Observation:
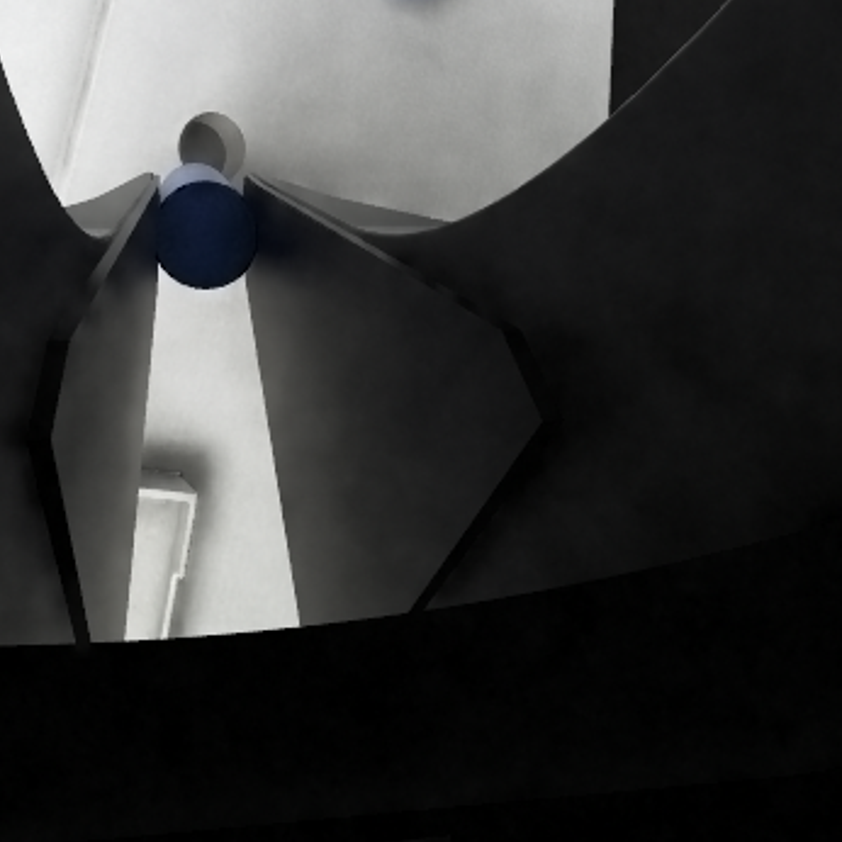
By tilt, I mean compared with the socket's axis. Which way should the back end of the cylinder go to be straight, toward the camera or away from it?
Away from the camera, by 17°.
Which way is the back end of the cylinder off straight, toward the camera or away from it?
Toward the camera, by 17°.
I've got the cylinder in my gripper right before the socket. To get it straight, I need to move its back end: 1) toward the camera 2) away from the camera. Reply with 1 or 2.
2
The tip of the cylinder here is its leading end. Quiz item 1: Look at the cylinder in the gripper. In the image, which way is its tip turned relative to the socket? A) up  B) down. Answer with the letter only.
A
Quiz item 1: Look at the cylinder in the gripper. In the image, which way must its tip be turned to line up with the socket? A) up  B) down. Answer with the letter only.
B
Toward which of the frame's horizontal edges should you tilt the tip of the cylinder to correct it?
Toward the bottom edge
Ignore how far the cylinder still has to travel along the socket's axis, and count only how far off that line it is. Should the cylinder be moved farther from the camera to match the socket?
Yes
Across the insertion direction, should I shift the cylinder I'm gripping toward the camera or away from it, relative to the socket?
I should shift it away from the camera.
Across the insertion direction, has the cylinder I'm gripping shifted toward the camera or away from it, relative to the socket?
It has shifted toward the camera.
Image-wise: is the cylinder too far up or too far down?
Too far down
